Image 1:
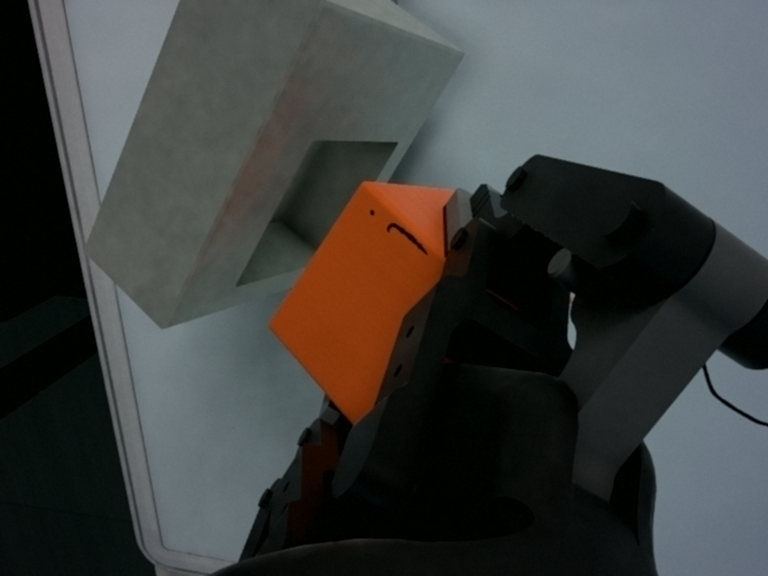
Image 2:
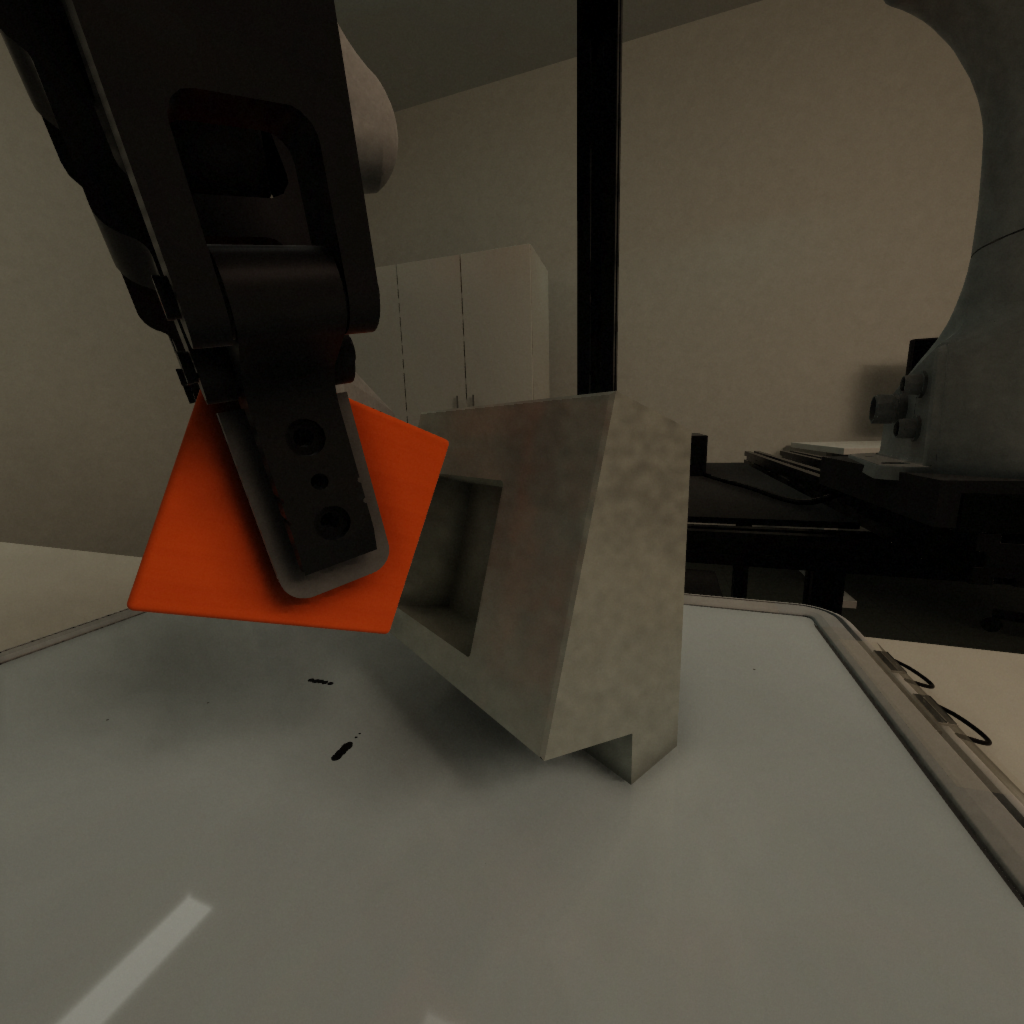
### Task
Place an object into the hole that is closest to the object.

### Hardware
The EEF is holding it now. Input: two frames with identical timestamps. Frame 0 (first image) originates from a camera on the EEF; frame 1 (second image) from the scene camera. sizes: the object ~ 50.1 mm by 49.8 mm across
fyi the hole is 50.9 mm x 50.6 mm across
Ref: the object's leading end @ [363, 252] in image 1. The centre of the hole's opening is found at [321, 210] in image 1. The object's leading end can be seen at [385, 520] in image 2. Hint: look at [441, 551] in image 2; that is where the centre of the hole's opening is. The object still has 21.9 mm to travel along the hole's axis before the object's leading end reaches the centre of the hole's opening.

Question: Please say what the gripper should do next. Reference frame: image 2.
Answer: Swing the object's tail end 6.7° down in the image, pivoting on its leading end. Turn it 2.0° counterclockwise, as seen from its tail end. Move the object 7 mm down in the image and 3 mm farther from the camera. Then push it straight in.
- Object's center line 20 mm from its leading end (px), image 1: [410, 300]
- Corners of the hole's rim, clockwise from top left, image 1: [312, 140], [399, 142], [327, 261], [234, 287]
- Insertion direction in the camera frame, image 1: [-0.73, -0.63, 0.25]
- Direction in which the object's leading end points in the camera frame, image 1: [-0.66, -0.67, 0.33]
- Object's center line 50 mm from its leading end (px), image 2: [175, 465]
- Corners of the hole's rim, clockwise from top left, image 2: [420, 471], [503, 480], [469, 658], [394, 605]
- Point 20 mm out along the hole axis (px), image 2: [383, 546]
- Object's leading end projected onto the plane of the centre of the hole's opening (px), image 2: [449, 529]
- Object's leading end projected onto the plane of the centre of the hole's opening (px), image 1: [310, 207]
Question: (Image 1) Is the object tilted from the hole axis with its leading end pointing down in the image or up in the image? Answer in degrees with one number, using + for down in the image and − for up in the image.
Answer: -4.6
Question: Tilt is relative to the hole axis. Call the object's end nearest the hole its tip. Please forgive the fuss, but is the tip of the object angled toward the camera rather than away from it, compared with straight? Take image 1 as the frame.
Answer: No
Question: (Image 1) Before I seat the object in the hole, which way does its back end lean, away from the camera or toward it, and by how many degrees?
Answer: Toward the camera, by 5.1 degrees.
